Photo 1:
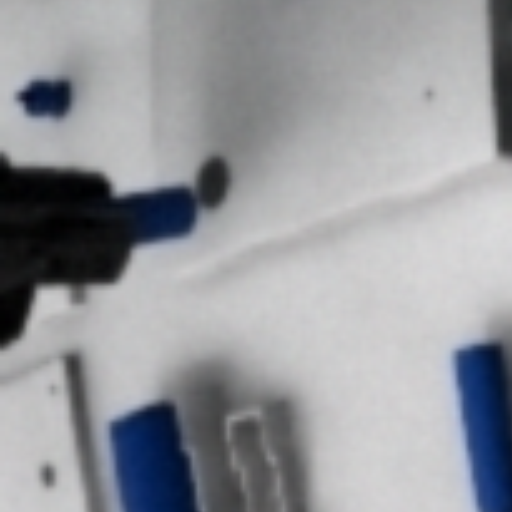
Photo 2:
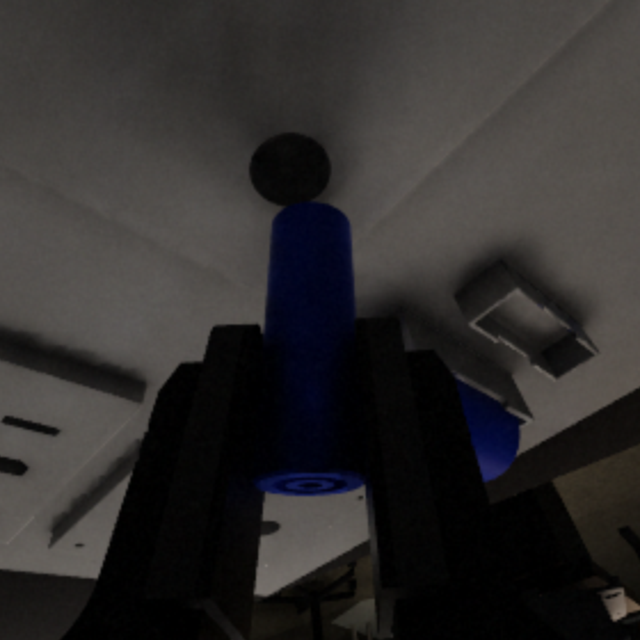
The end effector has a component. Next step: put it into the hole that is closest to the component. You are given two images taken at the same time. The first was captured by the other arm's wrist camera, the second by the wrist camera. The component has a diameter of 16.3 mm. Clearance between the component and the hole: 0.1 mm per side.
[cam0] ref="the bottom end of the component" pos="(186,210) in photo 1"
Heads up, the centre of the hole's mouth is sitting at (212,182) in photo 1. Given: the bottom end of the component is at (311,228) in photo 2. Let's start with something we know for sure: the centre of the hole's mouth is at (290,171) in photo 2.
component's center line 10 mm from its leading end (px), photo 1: (160,214)
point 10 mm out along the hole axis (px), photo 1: (190,182)
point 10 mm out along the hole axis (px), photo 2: (294,196)
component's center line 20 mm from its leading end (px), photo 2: (310,311)
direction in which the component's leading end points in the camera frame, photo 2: [-0.03, -0.80, 0.60]
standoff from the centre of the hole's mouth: 9.2 mm
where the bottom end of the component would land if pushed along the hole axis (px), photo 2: (306,204)
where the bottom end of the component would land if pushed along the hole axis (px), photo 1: (206,210)

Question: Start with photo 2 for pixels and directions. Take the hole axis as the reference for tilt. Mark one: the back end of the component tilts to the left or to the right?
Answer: left

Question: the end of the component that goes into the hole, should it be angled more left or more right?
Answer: left

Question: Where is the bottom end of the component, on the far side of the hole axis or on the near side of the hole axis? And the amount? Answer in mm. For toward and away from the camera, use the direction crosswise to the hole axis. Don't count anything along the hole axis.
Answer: 8.5 mm to the far side

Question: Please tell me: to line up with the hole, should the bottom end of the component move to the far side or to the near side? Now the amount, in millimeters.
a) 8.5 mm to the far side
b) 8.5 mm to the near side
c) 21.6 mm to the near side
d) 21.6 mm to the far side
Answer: b

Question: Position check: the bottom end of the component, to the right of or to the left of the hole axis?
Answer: right

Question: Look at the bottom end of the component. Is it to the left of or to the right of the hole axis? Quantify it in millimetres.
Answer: 2.4 mm right

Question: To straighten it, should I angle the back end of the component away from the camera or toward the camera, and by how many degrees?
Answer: Toward the camera, 13 degrees

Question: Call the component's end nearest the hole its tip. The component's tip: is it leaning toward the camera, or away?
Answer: toward
